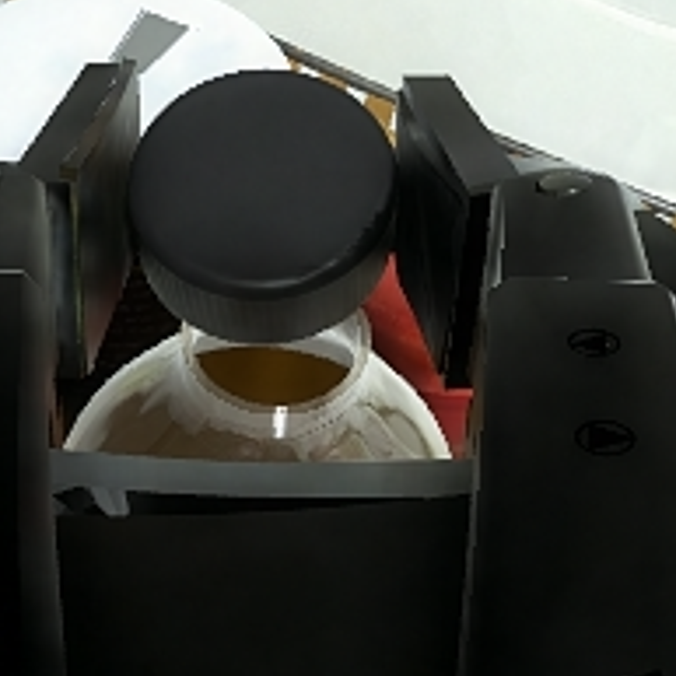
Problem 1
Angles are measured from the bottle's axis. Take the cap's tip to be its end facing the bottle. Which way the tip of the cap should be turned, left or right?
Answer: It should be turned to the left.

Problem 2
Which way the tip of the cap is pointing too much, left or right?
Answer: It points too much to the right.

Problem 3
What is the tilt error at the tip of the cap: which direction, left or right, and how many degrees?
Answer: Right, 3°

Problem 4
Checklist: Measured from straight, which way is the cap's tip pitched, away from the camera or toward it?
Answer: The tip is pitched 12° away from the camera.

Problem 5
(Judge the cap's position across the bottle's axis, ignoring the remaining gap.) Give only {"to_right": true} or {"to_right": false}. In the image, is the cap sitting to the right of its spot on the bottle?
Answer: {"to_right": false}

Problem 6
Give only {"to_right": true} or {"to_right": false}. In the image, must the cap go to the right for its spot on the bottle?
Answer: {"to_right": true}

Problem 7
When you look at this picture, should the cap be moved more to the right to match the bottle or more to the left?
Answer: right

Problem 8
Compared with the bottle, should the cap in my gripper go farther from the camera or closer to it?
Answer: It should go farther from the camera.
